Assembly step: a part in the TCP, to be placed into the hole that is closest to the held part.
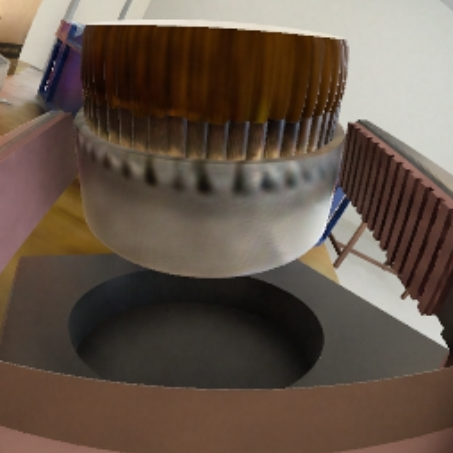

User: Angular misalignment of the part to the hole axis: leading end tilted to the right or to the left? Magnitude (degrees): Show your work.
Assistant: Leading end at (205, 197)
50 mm back along its center line: (214, 45)
If it were straight, that would be at (216, 48)
The difference has a component of 2.0 px to the left
At about 3.24 px/mm, that's 2.0 / 3.24 = 0.6 mm
Its back end leans asin(0.6 / 50) = 1° that way, so its leading end points to the right
Answer: Right, 1°

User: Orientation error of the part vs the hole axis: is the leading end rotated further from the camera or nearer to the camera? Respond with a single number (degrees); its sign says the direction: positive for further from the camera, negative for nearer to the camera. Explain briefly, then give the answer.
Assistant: If it were straight, the part would be seen about 78° from end-on
It's seen about 61° from end-on
Its back end leans 78 - 61 = 17° nearer to the camera, so its leading end points further from the camera
Answer: 17

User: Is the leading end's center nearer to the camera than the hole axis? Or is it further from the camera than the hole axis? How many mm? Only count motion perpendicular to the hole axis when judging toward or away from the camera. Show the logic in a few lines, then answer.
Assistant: Leading end at (205, 197), hole at (197, 317)
Gap along the axis ≈ 38.3 mm
Pushed straight in, it lands at (198, 298)
Its miss has a component of 18.9 px further from the camera
Scale that way ≈ 1.37 px/mm
Offset = 18.9 / 1.37 = 13.8 mm
Answer: Further, 13.8 mm
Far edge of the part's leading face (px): (208, 151)
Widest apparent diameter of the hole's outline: 256 px
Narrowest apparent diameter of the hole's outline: 137 px
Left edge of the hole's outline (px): (75, 303)
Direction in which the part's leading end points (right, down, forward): [-0.05, 0.88, 0.47]
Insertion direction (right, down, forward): [-0.07, 0.98, 0.18]
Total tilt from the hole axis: 18°
